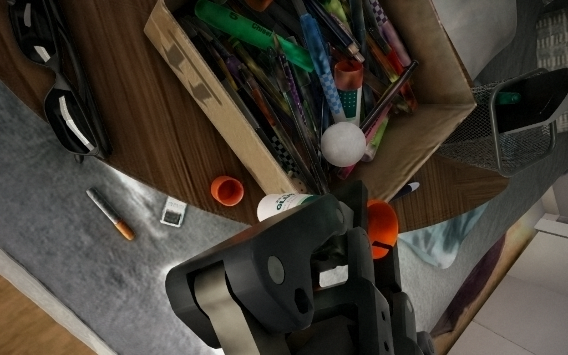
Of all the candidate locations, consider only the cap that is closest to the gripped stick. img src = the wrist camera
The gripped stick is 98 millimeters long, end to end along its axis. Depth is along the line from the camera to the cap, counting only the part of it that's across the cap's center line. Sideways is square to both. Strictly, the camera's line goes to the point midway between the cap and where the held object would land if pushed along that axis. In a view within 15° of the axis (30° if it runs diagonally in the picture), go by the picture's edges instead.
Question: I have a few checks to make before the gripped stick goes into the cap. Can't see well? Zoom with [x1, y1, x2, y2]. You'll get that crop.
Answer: [190, 150, 300, 260]
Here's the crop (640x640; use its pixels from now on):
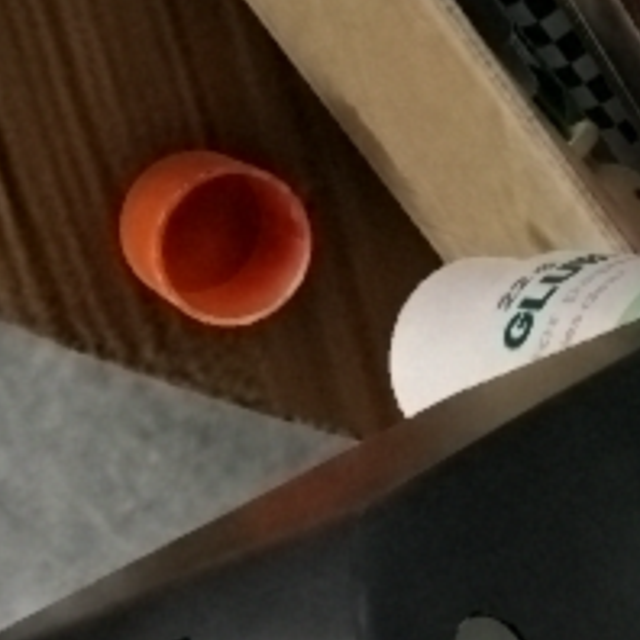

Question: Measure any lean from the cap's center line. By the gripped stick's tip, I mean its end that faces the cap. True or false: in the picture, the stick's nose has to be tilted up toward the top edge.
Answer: True

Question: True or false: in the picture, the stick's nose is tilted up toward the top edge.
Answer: False

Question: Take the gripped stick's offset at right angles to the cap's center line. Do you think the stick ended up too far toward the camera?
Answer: Yes

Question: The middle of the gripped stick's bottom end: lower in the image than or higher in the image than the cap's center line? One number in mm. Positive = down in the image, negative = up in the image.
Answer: -2.5

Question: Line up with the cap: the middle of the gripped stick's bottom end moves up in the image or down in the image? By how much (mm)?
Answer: 2.5 mm down
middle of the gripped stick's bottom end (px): x=479, y=356
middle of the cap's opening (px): x=234, y=246
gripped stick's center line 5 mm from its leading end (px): x=500, y=359
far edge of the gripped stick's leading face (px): x=556, y=397
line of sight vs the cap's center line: 19 degrees
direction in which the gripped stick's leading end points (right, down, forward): [-0.51, 0.00, 0.86]
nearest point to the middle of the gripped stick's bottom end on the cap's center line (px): x=491, y=386
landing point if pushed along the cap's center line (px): x=225, y=223
